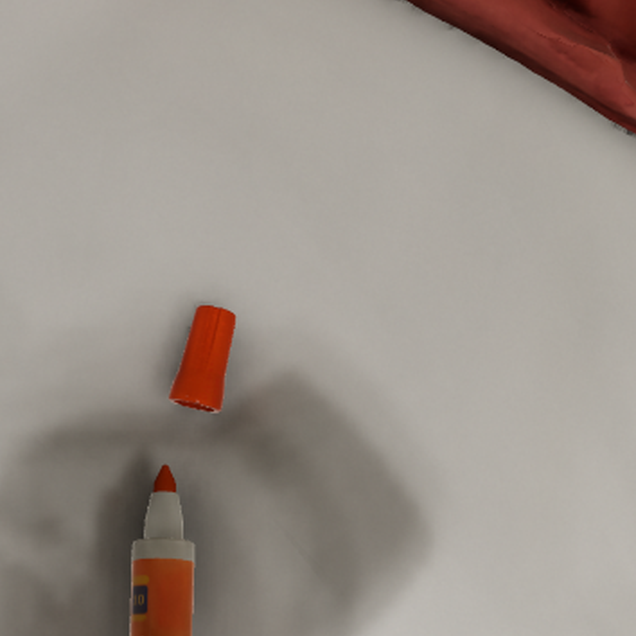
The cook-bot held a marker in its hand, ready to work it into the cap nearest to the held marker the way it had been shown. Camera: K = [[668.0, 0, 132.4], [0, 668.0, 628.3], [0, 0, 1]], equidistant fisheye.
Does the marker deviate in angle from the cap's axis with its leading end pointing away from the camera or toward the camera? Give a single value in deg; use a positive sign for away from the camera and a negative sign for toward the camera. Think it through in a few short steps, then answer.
If it were straight, the marker would be seen about 88° from end-on
It's seen about 73° from end-on
Its rear end leans 88 - 73 = 15° toward the camera, so its leading end points away from the camera
=> +15

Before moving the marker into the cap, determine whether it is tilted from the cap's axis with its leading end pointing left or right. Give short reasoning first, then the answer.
Leading end at (165, 463)
30 mm back along its center line: (163, 574)
If it were straight, that would be at (140, 571)
The difference has a component of 22.8 px right
At about 3.74 px/mm, that's 22.8 / 3.74 = 6.1 mm
Its rear end leans asin(6.1 / 30) = 12° that way, so its leading end points left
=> Left

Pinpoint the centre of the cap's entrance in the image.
(194, 405)

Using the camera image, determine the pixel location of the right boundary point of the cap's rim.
(214, 410)

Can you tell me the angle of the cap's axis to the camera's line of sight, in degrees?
83

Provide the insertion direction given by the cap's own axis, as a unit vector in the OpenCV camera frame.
[0.23, -0.95, -0.22]

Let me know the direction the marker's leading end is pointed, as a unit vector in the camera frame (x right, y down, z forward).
[0.03, -1.00, 0.04]

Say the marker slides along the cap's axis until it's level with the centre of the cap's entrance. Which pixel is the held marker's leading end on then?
(180, 401)
